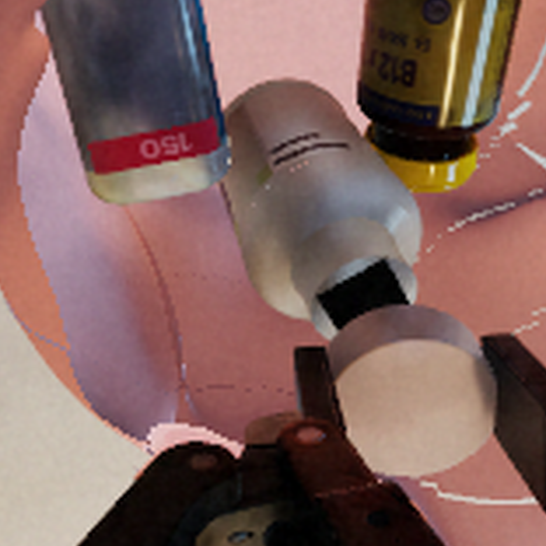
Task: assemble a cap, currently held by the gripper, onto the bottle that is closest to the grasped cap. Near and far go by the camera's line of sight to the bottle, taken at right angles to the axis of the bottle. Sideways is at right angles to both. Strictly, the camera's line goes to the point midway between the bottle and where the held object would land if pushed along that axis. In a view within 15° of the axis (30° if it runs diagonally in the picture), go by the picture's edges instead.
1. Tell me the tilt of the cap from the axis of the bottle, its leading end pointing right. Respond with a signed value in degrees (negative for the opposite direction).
+8
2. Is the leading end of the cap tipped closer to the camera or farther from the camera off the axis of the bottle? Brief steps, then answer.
Leading end at (400, 373)
10 mm back along its center line: (409, 402)
If it were straight, that would be at (418, 406)
The difference has a component of 6.4 px closer to the camera
At about 2.76 px/mm, that's 6.4 / 2.76 = 2.3 mm
Its rear end leans asin(2.3 / 10) = 13° that way, so its leading end points farther from the camera
Answer: farther
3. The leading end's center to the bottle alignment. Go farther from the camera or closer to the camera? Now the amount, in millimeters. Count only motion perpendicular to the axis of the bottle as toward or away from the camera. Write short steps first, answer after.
Leading end at (400, 373), bottle at (364, 301)
Gap along the axis ≈ 26.4 mm
Pushed straight on, it lands at (361, 301)
Its miss has a component of 1.7 px closer to the camera
Scale that way ≈ 2.64 px/mm
Offset = 1.7 / 2.64 = 0.6 mm
Answer: farther, 0.6 mm
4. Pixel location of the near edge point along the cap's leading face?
(369, 311)
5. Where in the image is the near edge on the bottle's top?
(344, 264)
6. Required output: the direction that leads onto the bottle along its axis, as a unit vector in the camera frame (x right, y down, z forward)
[-0.20, -0.51, 0.83]
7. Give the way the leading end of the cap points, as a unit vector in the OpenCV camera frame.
[0.03, -0.39, 0.92]
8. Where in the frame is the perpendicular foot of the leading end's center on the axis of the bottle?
(404, 373)
